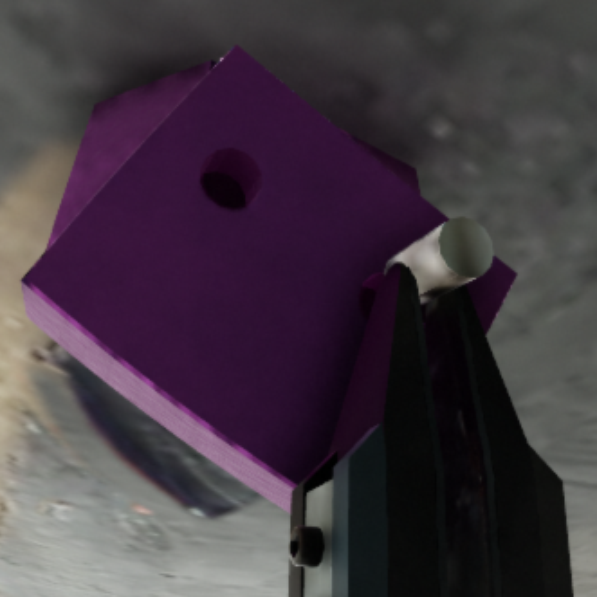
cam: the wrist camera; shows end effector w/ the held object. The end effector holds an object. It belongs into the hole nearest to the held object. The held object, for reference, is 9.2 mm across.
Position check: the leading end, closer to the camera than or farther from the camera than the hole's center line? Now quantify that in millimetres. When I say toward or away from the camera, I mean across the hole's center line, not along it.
3.2 mm farther
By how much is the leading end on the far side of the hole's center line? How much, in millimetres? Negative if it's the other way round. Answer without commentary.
3.2
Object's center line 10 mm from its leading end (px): (440, 262)
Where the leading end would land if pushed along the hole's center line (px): (398, 285)
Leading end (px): (409, 279)
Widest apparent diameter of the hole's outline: 63 px
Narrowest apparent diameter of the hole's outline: 55 px
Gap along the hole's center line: 4.2 mm
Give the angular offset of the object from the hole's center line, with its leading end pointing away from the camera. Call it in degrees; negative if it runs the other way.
-1
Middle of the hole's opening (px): (387, 302)
